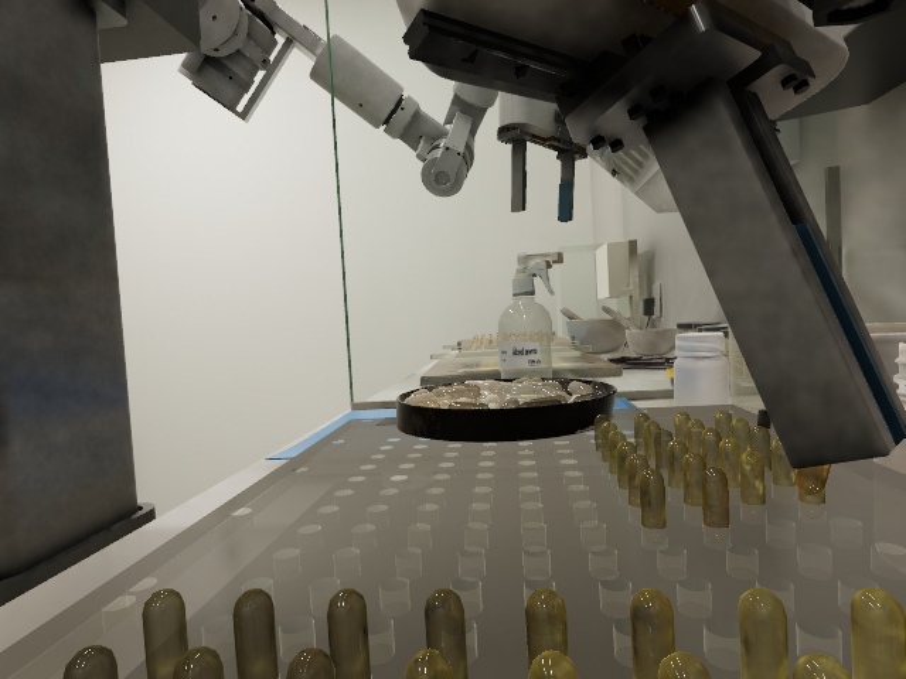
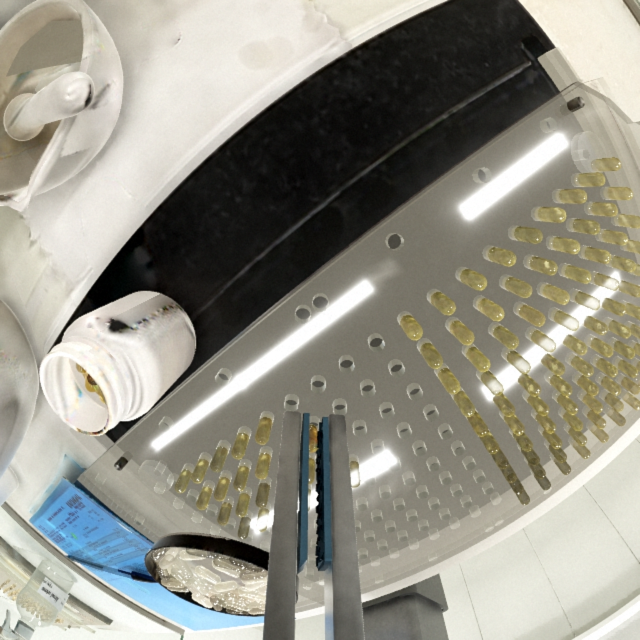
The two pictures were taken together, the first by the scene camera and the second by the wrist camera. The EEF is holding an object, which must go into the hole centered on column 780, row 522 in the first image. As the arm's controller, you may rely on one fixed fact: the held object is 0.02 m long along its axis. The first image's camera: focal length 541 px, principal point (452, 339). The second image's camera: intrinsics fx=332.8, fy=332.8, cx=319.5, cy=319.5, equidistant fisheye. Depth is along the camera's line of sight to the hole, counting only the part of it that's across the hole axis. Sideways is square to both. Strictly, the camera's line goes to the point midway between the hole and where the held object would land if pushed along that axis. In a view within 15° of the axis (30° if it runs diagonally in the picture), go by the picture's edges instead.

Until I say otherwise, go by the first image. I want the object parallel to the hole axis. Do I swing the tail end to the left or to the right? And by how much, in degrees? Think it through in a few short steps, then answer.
Leading end at (807, 493)
10 mm back along its center line: (817, 455)
If it were straight, that would be at (805, 452)
The difference has a component of 11.0 px to the right
At about 4.98 px/mm, that's 11.0 / 4.98 = 2.2 mm
Its tail end leans asin(2.2 / 10) = 13° that way, so its leading end points to the left
=> 13° left

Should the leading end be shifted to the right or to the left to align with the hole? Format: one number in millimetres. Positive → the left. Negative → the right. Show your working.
Leading end at (807, 493), hole at (780, 522)
Gap along the axis ≈ 8.4 mm
Pushed straight in, it lands at (808, 527)
Its miss has a component of 28.3 px to the right
Scale that way ≈ 4.8 px/mm
Offset = 28.3 / 4.8 = 5.9 mm
=> 5.9

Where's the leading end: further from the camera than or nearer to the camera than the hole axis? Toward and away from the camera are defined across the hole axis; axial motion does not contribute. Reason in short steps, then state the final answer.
The first image: leading end at (807, 493), hole at (780, 522)
The second image: leading end at (310, 428), hole at (313, 427)
Let g be the gap along the axis, d the offset away from the first image's camera, and s the offset to the right in the first image
s ≈ 5.9 mm
In the first image it looks 7.6 mm out along the axis: 0.94 g + 0.34 d - 0.01 s = 7.6
In the second image it looks -1.0 mm across the axis (right is positive): -0.96 d - 0.29 s = -1.0
Solving: g = 8.4 mm, d = -0.7 mm
=> Nearer
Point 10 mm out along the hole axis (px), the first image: (778, 483)
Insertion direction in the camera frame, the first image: [0.06, 1.00, 0.04]
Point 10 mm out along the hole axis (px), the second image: (312, 441)
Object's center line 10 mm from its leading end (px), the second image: (311, 438)
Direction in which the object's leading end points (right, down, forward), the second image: [-0.03, -0.07, 1.00]
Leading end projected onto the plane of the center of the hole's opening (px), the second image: (311, 417)
